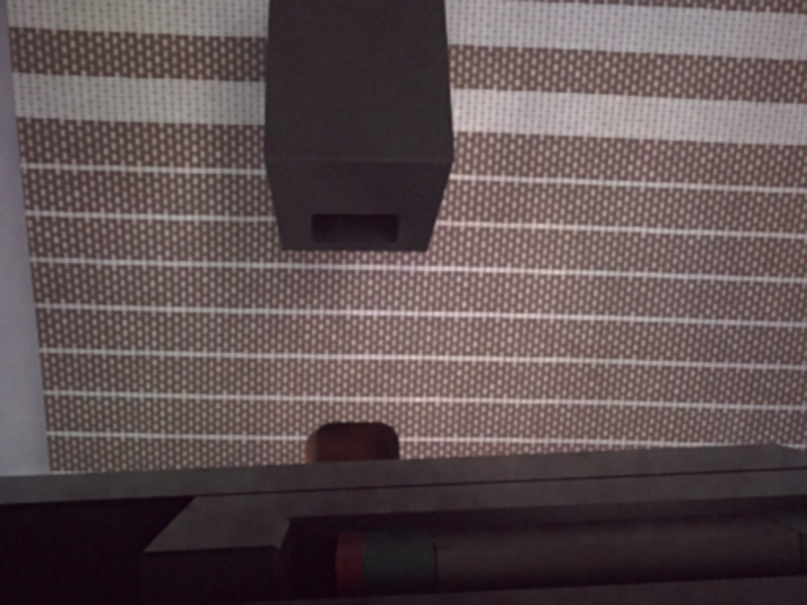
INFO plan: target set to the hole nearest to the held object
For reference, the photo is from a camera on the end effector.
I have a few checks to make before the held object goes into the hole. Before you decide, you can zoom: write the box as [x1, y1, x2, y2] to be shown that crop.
[170, 140, 480, 450]
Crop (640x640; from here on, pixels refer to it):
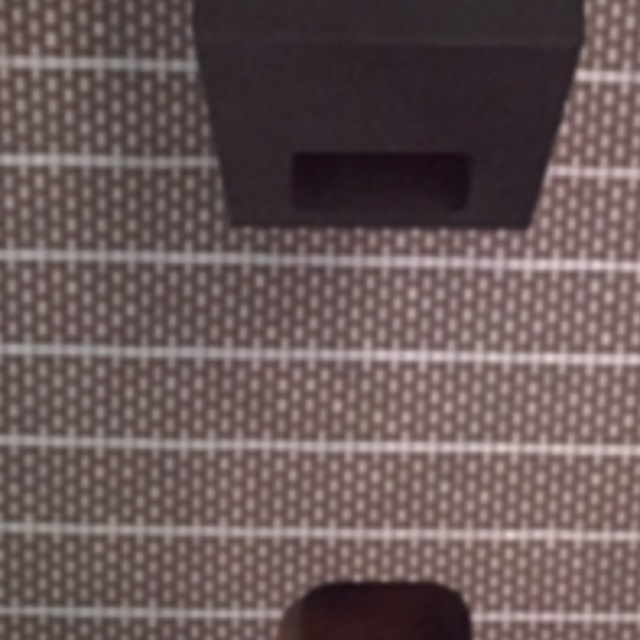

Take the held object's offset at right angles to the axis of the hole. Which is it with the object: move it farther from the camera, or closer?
Move it closer to the camera, 8.3 mm.

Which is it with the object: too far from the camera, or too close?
Too far from the camera, 8.3 mm.

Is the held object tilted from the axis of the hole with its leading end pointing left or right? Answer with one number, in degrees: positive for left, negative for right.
1

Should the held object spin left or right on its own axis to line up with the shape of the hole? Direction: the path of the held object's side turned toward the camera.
left
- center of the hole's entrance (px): (380, 183)
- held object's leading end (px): (372, 588)
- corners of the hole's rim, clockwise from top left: (284, 151), (477, 152), (466, 213), (290, 212)
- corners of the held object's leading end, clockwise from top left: (278, 597), (308, 574), (469, 578), (429, 600)
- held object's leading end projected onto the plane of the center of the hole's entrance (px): (369, 221)
